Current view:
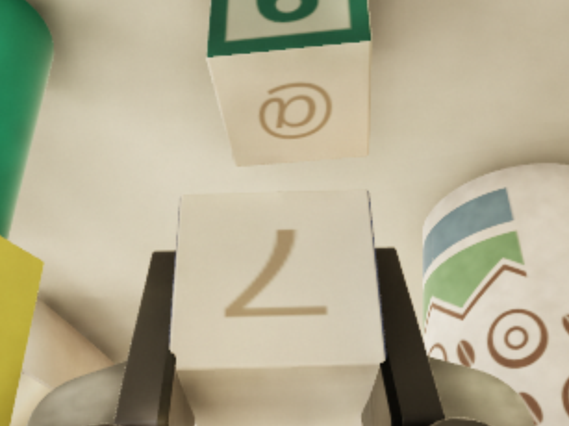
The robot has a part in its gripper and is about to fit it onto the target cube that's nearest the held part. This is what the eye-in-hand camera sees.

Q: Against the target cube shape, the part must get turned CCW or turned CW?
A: CCW
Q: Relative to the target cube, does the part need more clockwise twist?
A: No.
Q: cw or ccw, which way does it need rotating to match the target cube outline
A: ccw
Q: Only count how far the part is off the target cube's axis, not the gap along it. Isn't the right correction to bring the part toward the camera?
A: Yes
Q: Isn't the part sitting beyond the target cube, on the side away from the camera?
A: Yes
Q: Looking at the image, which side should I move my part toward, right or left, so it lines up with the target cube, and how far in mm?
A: Right, 3.7 mm
